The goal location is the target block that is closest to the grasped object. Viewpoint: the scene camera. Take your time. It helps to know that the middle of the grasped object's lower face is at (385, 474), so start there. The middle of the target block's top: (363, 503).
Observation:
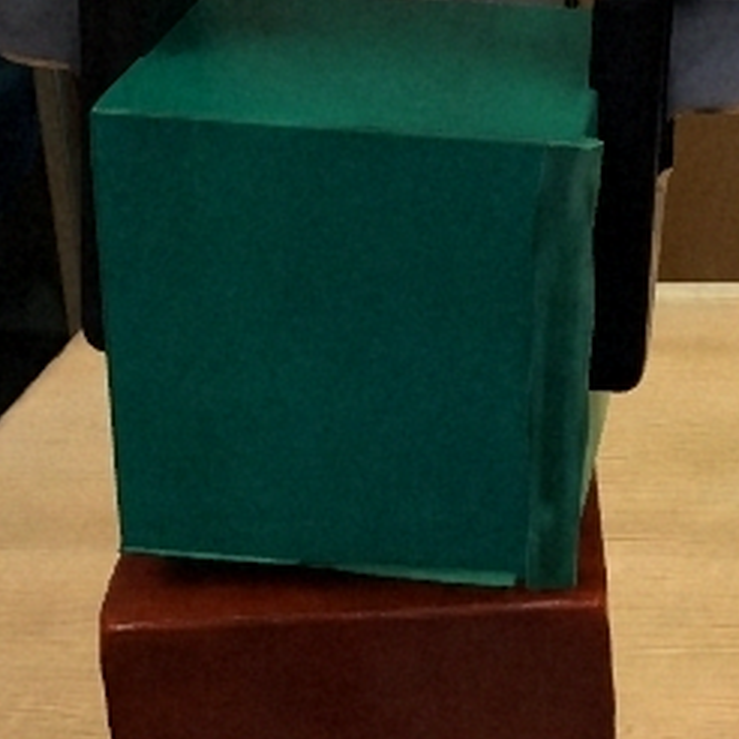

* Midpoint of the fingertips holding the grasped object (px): (371, 378)
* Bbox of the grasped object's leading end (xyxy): [115, 371, 617, 596]
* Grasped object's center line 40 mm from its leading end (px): (379, 105)
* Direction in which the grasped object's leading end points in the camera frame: [-0.03, 0.87, 0.50]
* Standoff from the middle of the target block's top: 2.8 mm
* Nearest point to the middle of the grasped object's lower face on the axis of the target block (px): (361, 479)
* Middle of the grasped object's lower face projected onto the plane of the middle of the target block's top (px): (387, 498)
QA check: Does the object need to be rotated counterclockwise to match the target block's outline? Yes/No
Yes
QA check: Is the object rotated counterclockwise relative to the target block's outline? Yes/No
No
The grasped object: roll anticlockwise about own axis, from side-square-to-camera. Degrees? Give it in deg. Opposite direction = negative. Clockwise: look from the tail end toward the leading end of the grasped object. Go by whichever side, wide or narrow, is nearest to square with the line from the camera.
-11
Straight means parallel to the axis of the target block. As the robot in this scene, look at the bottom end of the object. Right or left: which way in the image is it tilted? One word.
left
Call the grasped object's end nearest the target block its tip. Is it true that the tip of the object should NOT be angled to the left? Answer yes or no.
yes
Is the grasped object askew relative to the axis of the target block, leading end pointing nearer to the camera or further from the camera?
Further
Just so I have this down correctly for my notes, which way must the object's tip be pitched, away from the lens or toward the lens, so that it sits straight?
Toward
